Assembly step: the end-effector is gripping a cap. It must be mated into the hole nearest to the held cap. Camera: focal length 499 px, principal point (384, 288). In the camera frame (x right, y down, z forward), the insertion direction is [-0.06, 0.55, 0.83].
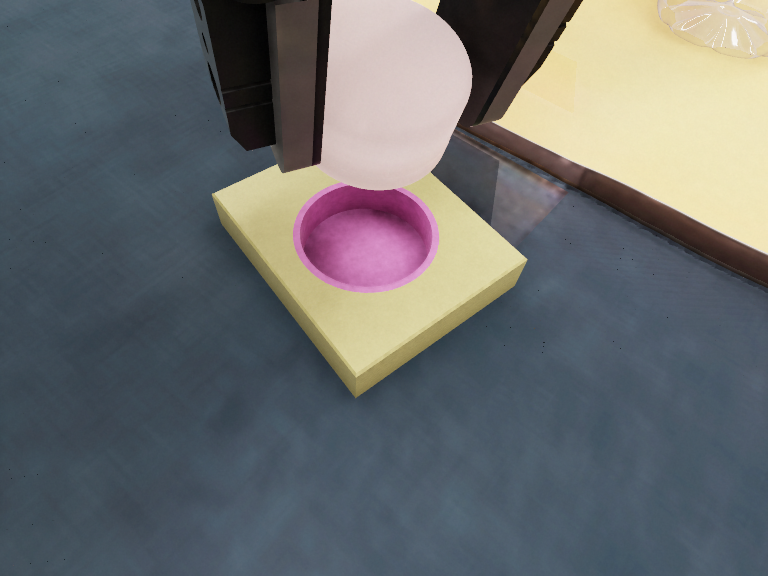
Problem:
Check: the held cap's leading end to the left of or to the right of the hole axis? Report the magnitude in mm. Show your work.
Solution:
Leading end at (371, 121), hole at (366, 231)
Gap along the axis ≈ 34.5 mm
Pushed straight in, it lands at (367, 230)
Its miss has a component of 0.5 px right
Scale that way ≈ 3.84 px/mm
Offset = 0.5 / 3.84 = 0.1 mm
Answer: 0.1 mm right

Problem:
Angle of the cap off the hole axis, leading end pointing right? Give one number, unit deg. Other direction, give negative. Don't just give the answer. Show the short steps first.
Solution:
Leading end at (371, 121)
10 mm back along its center line: (379, 86)
If it were straight, that would be at (373, 76)
The difference has a component of 6.5 px right
At about 5.39 px/mm, that's 6.5 / 5.39 = 1.2 mm
Its upper end leans asin(1.2 / 10) = 7° that way, so its leading end points left
Answer: -7

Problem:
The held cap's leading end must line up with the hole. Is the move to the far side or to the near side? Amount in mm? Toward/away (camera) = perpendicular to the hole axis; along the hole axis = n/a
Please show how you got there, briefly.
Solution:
Leading end at (371, 121), hole at (366, 231)
Gap along the axis ≈ 34.5 mm
Pushed straight in, it lands at (367, 230)
Its miss has a component of 1.1 px to the far side
Scale that way ≈ 2.96 px/mm
Offset = 1.1 / 2.96 = 0.4 mm
Answer: 0.4 mm to the near side

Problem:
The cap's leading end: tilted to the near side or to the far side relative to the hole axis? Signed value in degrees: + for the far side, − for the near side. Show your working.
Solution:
If it were straight, the cap would be seen about 52° from end-on
It's seen about 38° from end-on
Its upper end leans 52 - 38 = 14° to the near side, so its leading end points to the far side
Answer: 14
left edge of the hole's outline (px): (300, 228)
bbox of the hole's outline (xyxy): [300, 184, 432, 286]
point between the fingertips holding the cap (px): (380, 83)
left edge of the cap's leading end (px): (292, 110)
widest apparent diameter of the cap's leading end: 158 px
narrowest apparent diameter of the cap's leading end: 130 px
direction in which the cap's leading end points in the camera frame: [-0.17, 0.32, 0.93]
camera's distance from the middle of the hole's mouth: 13.1 cm
